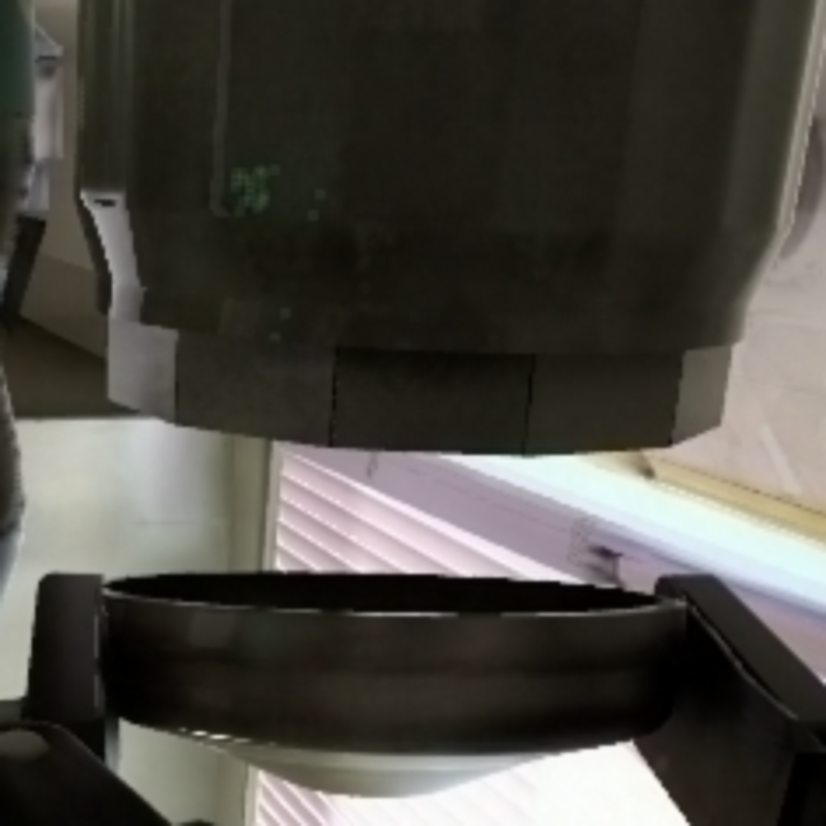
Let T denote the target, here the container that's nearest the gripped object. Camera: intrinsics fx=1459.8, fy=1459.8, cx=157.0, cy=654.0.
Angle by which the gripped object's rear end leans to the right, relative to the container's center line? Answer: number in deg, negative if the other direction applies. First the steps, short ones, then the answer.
Leading end at (376,589)
20 mm back along its center line: (370,760)
If it were straight, that would be at (361,749)
The difference has a component of 9.9 px to the right
At about 8.55 px/mm, that's 9.9 / 8.55 = 1.2 mm
Its rear end leans asin(1.2 / 20) = 3° that way, so its leading end points to the left
Answer: 3
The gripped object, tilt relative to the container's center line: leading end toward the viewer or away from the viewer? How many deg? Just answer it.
12 degrees away
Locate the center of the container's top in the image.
(402,403)
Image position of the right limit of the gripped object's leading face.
(685,597)
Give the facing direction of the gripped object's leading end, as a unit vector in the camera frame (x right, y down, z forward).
[0.02, -0.99, -0.12]
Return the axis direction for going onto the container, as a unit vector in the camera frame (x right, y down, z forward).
[0.04, -0.94, -0.33]
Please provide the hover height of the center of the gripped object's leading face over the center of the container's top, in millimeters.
23.1
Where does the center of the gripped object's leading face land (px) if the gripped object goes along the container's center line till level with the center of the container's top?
(394,388)
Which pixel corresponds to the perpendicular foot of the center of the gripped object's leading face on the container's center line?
(382,616)
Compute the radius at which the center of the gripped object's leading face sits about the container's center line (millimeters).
10.6
